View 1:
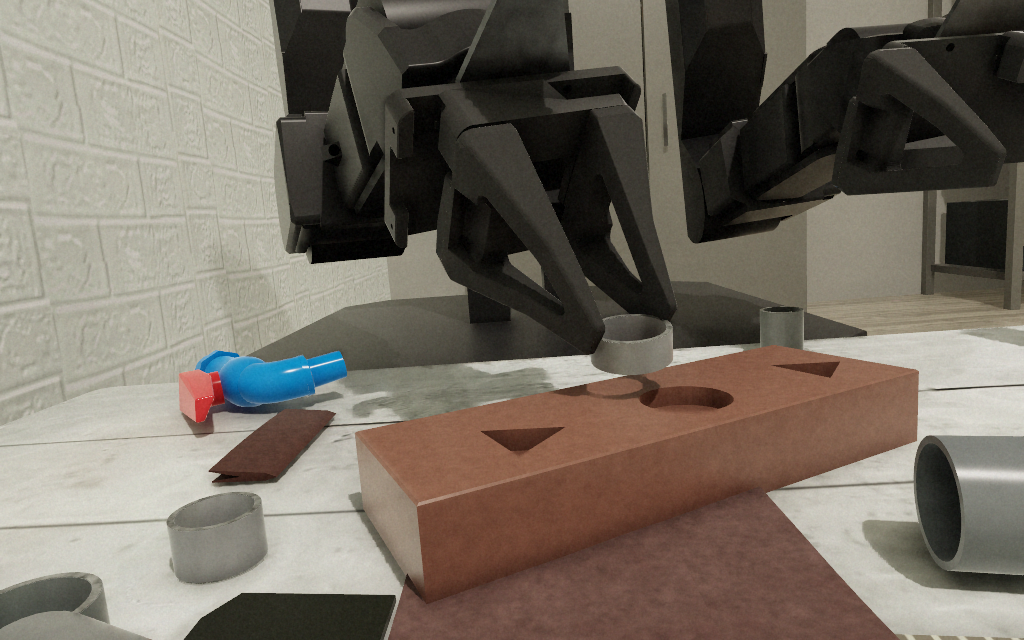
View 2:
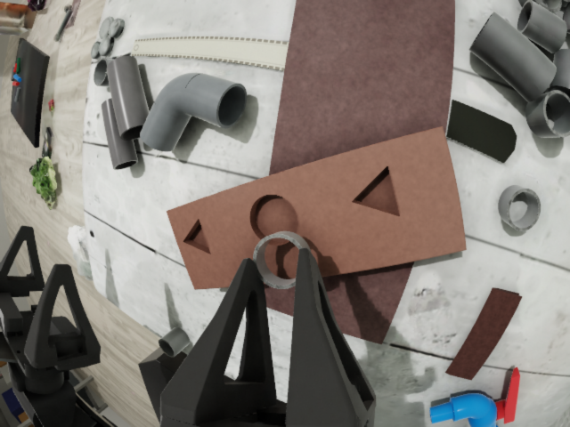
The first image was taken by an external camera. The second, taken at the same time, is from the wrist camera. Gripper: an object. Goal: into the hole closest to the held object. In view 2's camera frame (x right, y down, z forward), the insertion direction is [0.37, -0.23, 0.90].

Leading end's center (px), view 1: [631, 358]
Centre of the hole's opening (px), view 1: [685, 398]
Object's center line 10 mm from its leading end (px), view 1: [630, 330]
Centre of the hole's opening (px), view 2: [273, 220]
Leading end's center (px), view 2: [285, 257]
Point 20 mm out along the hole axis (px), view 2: [256, 230]
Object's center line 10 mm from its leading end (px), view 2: [279, 261]
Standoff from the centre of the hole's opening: 11.2 mm
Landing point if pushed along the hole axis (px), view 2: [293, 249]
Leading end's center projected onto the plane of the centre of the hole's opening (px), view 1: [632, 390]

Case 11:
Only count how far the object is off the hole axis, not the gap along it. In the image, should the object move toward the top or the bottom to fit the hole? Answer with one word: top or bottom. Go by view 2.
top

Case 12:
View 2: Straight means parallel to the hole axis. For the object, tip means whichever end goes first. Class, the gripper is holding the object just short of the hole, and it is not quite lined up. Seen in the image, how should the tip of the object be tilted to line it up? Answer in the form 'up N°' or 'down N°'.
up 10°

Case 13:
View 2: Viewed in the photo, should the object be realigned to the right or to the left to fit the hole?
Left

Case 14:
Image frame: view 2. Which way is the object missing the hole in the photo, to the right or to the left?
It's missing it to the right.

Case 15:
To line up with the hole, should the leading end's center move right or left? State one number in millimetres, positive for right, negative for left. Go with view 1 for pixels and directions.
16.8

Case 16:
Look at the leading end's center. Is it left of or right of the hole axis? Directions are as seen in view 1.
Left

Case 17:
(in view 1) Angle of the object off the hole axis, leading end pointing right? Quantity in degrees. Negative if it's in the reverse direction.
0
